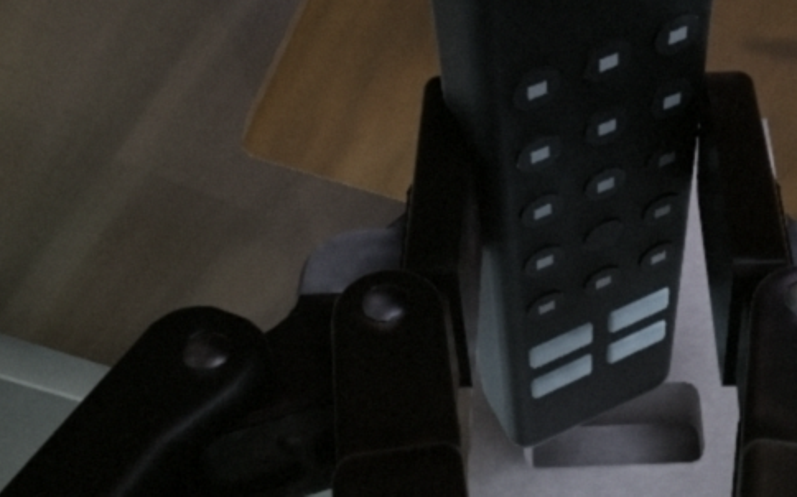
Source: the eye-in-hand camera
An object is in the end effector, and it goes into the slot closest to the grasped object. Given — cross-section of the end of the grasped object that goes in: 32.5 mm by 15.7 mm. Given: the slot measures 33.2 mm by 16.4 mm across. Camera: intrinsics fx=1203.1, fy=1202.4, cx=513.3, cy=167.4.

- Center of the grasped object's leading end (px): (577, 388)
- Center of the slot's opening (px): (612, 424)
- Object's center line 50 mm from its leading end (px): (577, 229)
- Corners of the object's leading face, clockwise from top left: (487, 390), (626, 325), (667, 386), (524, 456)
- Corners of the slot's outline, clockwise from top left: (524, 388), (698, 381), (706, 461), (523, 468)
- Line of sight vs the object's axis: 28°
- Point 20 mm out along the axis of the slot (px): (607, 371)
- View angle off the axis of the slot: 27°
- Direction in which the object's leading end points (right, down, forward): [0.04, 0.62, 0.78]
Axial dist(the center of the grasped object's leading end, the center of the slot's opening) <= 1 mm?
No
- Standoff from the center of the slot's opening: 8.0 mm
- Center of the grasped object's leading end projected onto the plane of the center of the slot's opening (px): (580, 409)
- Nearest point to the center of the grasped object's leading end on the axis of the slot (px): (610, 404)
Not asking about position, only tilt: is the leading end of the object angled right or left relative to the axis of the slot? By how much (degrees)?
Left, 4°
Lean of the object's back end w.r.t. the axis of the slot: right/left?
Right
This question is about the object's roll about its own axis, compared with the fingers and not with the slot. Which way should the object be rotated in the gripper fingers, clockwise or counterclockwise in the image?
Clockwise
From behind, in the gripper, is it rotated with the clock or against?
against
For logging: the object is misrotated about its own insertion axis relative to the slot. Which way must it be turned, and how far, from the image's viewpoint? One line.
clockwise 27 degrees
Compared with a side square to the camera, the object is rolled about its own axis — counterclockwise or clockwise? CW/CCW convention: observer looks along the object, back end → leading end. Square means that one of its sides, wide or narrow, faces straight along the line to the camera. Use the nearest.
Counterclockwise
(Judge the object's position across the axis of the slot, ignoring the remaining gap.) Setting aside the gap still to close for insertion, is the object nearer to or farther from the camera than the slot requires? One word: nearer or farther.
farther
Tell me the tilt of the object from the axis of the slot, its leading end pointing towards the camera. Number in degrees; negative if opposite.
-1
